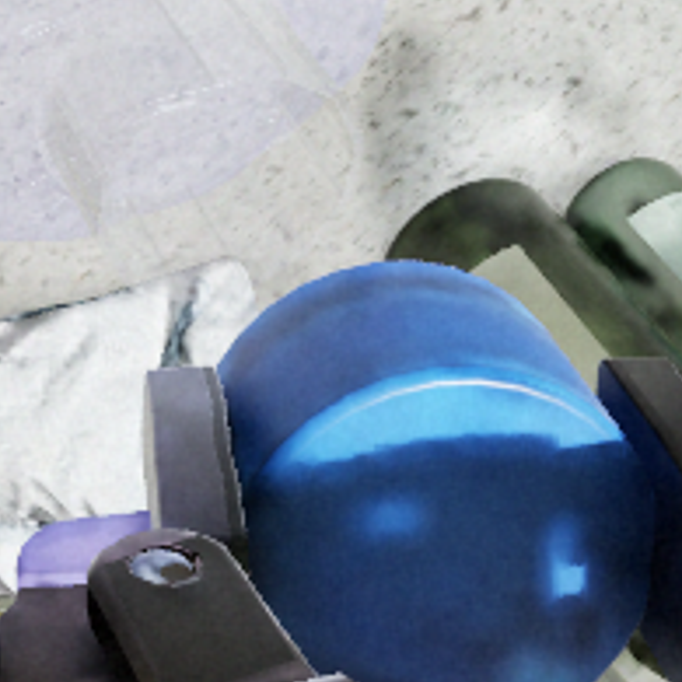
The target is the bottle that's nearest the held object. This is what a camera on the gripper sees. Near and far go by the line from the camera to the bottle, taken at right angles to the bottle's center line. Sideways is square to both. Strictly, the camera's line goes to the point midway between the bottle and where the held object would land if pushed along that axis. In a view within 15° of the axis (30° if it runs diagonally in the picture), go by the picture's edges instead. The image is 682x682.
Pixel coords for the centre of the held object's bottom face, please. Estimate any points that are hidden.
[382, 433]

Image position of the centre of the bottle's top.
[233, 191]

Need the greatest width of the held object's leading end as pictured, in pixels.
382 px

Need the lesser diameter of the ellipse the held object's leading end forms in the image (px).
332 px

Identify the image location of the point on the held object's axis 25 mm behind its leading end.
[440, 565]

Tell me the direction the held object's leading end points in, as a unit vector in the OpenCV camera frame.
[-0.07, -0.33, 0.94]

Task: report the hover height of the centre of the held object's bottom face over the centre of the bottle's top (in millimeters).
37.6 mm

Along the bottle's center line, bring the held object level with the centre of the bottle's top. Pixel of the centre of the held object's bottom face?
[243, 219]

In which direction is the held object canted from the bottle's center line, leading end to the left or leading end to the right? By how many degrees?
Right, 5°

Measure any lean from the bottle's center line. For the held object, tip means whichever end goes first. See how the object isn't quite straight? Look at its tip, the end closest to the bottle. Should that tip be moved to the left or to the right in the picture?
Left

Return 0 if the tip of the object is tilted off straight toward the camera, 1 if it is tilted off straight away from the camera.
1

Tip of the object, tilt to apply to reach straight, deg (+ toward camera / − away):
25°

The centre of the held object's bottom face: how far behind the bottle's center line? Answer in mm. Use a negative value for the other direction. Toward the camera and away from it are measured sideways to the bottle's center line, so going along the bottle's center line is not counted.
5.3
